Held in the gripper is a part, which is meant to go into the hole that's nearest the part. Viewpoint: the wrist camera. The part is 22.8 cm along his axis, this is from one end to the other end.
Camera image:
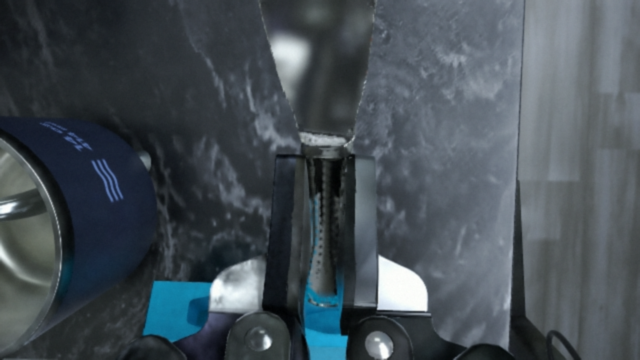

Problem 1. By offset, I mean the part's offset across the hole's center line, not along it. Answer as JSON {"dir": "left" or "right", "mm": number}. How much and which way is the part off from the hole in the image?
{"dir": "left", "mm": 2.6}

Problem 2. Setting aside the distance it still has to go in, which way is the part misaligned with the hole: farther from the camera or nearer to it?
Farther

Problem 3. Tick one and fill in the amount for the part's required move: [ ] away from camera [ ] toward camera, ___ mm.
Toward camera, 1.6 mm

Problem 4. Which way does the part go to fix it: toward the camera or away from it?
Toward the camera, 1.6 mm.
